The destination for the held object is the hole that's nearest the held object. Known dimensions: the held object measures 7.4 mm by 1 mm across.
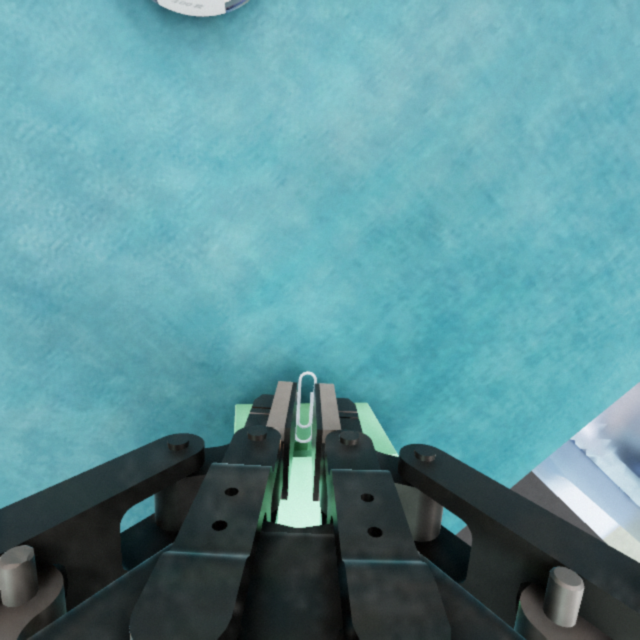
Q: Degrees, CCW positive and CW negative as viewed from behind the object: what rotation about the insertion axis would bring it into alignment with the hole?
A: 7.9°

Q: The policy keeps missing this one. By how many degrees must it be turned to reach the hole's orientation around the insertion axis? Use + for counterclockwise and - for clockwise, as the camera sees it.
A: 7.9°

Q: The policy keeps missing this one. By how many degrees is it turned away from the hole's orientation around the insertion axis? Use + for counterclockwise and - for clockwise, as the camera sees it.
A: -7.9°

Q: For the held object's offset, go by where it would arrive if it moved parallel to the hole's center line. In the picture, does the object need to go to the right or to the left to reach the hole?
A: It needs to go to the left.

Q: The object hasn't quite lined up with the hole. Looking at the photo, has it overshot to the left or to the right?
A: It has overshot to the right.

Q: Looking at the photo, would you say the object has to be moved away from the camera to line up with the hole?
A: No
